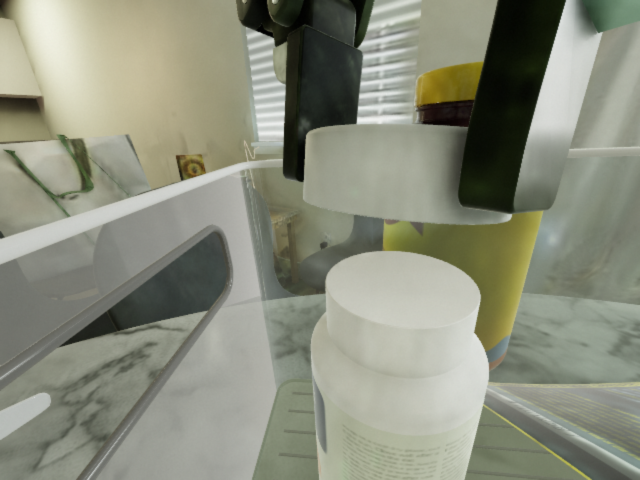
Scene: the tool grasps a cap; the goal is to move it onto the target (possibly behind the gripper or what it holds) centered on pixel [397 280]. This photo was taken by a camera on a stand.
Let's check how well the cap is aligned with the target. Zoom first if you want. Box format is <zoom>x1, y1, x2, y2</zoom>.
<zoom>250, 60, 570, 380</zoom>
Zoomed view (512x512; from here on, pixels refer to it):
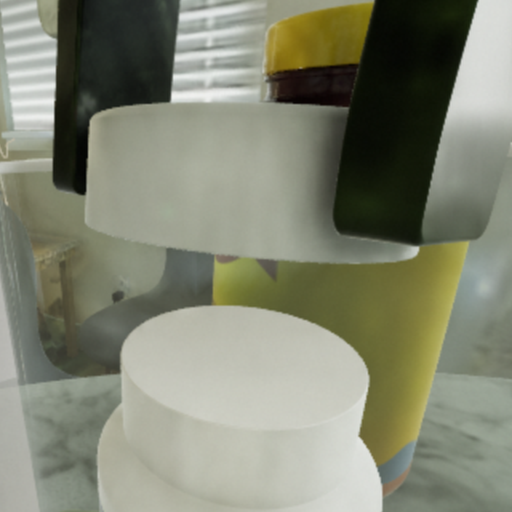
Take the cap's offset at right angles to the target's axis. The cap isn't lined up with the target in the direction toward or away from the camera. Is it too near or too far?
Too near
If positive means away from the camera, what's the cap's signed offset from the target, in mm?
-1.9 mm
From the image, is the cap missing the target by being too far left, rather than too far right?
Yes
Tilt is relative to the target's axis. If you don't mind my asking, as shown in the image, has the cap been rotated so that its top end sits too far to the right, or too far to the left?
Its top end sits 4.0° too far to the right.
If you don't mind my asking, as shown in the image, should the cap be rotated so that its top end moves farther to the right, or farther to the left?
Its top end should move 4.0° farther to the left.
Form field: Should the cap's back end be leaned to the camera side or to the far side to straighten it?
The back end should be leaned 8.2° to the camera side.
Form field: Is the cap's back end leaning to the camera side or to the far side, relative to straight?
The back end leans 8.2° to the far side.
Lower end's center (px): (236, 232)
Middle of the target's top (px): (236, 352)
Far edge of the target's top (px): (238, 305)
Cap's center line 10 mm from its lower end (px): (245, 165)
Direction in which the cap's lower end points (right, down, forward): [-0.06, 0.96, 0.26]
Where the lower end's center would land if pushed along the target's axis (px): (229, 356)
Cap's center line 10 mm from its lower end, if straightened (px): (240, 165)
